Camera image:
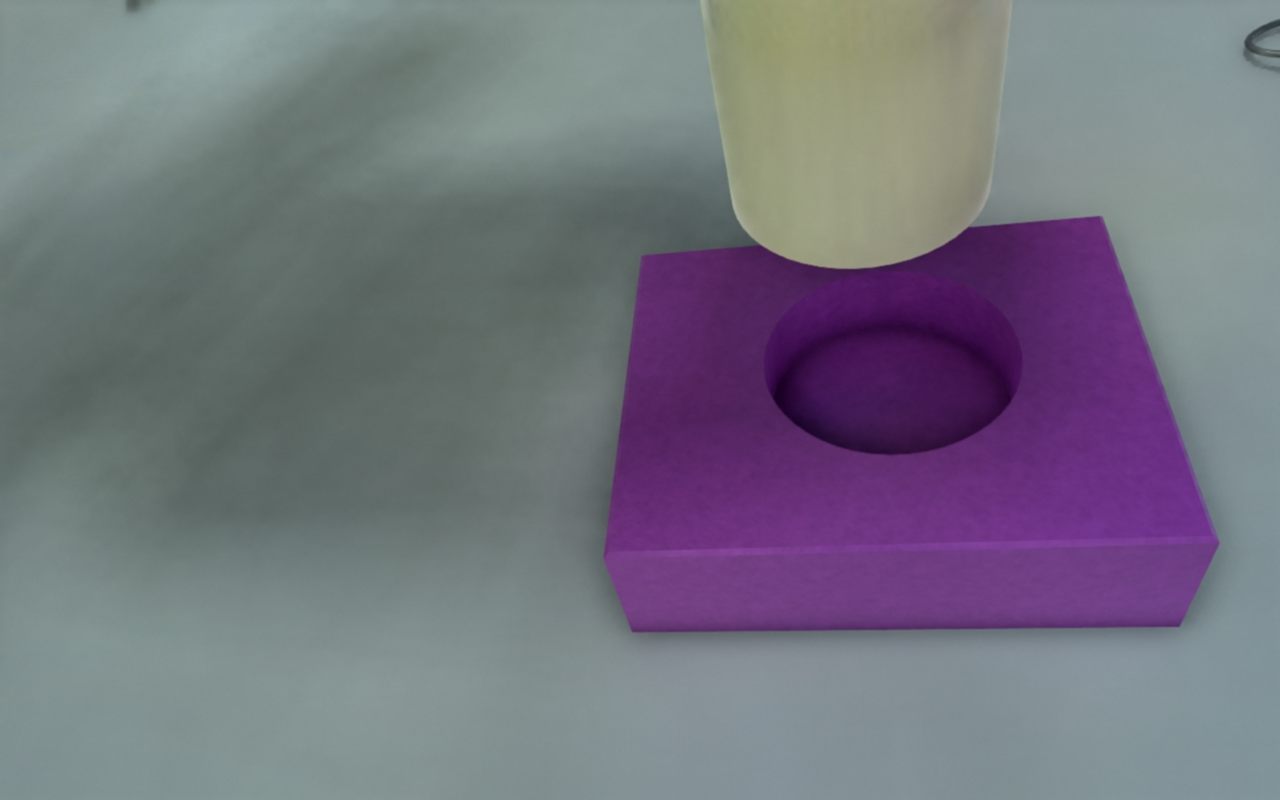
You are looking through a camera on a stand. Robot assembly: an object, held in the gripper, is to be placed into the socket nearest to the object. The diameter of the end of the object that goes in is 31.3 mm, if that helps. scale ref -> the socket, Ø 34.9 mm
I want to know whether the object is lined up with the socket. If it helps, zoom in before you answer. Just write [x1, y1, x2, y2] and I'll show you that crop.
[570, 0, 1220, 650]
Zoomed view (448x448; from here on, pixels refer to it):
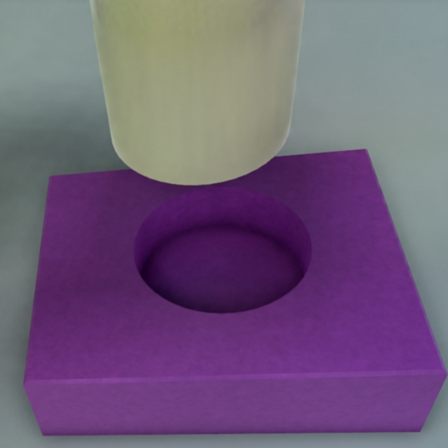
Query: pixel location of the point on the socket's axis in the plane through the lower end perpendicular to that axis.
(221, 149)
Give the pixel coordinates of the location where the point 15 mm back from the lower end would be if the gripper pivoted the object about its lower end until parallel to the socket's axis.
(196, 63)
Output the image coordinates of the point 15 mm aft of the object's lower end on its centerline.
(196, 64)
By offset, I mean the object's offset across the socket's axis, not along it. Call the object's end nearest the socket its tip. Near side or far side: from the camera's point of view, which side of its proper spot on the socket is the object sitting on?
Far side
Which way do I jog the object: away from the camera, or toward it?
toward
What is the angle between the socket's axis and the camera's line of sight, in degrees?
43.3°
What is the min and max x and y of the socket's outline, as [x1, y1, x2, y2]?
[133, 187, 311, 313]
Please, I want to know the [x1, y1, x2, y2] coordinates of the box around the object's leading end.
[117, 89, 283, 191]
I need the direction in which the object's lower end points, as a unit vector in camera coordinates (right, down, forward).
[0.18, 0.65, 0.74]
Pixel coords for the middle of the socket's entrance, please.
(219, 245)
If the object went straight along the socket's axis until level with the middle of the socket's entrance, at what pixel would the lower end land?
(199, 231)
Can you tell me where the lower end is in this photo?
(198, 137)
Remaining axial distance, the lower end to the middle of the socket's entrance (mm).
24.4 mm
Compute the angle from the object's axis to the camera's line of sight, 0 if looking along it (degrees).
51.8°
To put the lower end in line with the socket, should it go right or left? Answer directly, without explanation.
right
